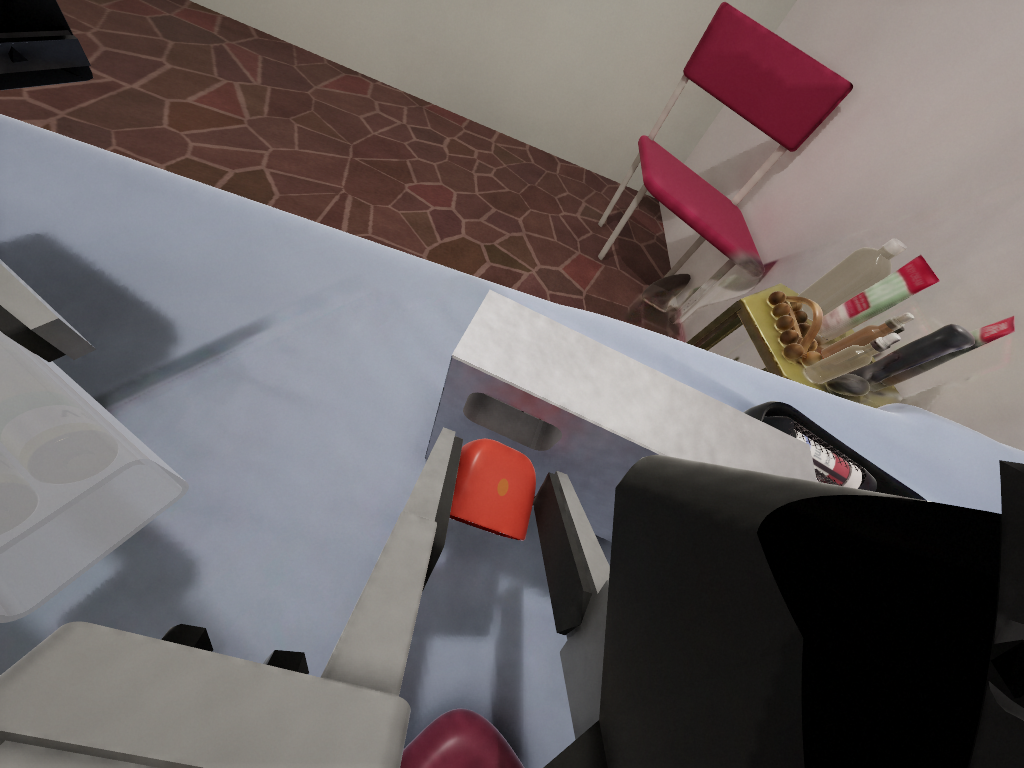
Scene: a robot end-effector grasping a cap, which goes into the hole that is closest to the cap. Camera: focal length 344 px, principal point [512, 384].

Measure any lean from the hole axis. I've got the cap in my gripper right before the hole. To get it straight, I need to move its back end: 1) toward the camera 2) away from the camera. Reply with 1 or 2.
1
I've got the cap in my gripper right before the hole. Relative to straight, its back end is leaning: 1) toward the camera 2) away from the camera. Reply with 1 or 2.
2
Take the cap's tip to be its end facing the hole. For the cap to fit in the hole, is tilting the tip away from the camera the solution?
Yes
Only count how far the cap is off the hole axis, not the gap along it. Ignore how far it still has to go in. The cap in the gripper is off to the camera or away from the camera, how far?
Away from the camera, 4.4 mm.
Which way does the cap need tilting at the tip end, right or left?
Right
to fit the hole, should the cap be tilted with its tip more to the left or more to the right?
right
